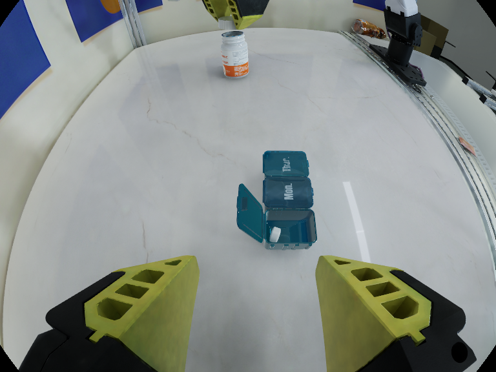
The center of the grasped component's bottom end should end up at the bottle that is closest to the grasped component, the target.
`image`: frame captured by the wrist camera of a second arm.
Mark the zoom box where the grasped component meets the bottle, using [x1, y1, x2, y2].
[180, 0, 280, 100]
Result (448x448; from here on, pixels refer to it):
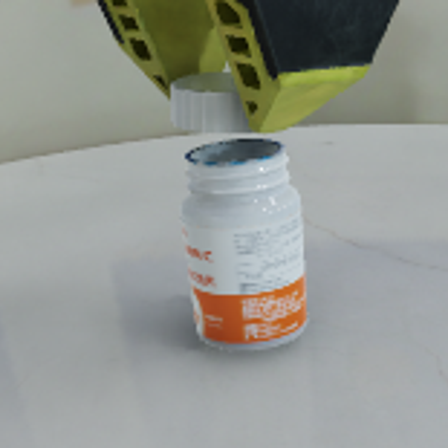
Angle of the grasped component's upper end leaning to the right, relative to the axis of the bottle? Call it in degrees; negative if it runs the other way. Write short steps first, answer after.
Leading end at [231, 120]
10 mm back along its center line: [232, 94]
If it were straight, that would be at [229, 94]
The difference has a component of 2.9 px to the right
At about 2.93 px/mm, that's 2.9 / 2.93 = 1.0 mm
Its upper end leans asin(1.0 / 10) = 6° that way, so its leading end points to the left
=> 6
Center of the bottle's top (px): [234, 149]
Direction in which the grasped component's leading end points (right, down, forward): [-0.05, 0.51, 0.86]
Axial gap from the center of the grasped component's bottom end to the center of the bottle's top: 11.7 mm
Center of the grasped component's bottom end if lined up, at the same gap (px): [232, 120]
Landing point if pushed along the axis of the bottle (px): [234, 149]
